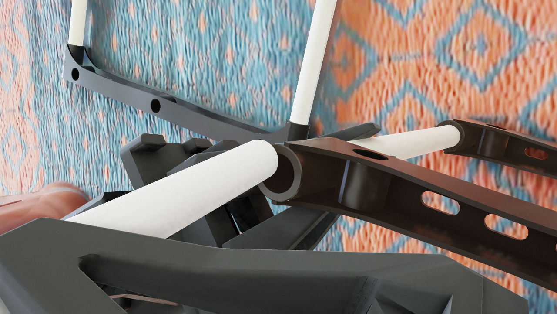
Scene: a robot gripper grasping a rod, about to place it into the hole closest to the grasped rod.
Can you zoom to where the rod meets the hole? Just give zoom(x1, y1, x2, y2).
zoom(120, 80, 320, 280)
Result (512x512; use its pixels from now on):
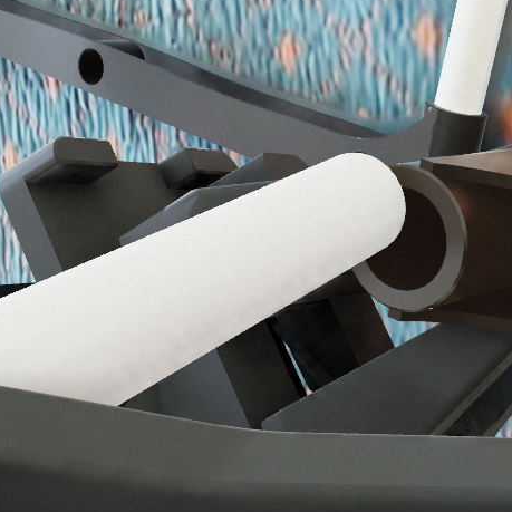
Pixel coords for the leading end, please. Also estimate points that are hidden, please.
(358, 203)
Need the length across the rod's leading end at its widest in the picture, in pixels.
103
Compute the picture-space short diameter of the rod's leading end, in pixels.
90
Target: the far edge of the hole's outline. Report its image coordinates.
(361, 246)
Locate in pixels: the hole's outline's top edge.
(393, 187)
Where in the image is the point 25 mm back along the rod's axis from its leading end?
(262, 251)
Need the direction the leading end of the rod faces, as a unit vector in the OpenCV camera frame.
[0.40, -0.21, 0.89]
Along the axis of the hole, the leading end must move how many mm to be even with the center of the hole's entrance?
3 mm
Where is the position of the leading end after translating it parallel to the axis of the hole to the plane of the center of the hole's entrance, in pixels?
(373, 201)
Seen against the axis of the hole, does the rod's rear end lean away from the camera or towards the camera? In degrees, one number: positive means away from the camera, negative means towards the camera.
-9
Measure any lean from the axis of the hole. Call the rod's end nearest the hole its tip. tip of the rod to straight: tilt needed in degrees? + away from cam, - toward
-9°
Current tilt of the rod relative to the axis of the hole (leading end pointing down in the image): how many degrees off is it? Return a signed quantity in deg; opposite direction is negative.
-9
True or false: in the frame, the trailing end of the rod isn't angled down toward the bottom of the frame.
False
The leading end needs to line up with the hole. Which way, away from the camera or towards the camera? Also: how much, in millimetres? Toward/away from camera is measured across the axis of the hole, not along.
4 mm towards
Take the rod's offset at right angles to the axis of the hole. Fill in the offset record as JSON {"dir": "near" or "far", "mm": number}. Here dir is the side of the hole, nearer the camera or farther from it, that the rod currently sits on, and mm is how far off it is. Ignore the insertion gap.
{"dir": "far", "mm": 4}
